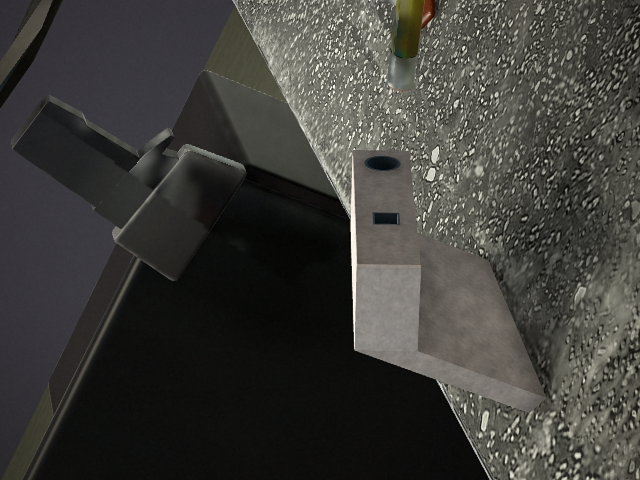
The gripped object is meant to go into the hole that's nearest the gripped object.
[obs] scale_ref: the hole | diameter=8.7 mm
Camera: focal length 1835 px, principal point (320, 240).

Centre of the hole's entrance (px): (382, 163)
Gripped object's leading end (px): (399, 87)
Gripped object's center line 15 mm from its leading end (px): (405, 40)
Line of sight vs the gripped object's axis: 57.8°
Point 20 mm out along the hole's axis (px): (384, 97)
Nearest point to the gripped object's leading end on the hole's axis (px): (384, 88)
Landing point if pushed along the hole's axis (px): (397, 161)
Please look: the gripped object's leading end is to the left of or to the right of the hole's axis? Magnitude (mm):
Right, 4 mm
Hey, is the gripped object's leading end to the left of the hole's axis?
No
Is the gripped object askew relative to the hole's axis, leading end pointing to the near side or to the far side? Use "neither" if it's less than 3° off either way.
Far side
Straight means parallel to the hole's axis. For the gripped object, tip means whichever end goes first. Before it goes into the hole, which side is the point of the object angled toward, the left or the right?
It's angled toward the left.
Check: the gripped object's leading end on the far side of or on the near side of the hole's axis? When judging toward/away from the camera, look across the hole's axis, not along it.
Far side
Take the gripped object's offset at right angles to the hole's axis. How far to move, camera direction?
1 mm toward the camera.
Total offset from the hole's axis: 4 mm
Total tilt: 10.5°
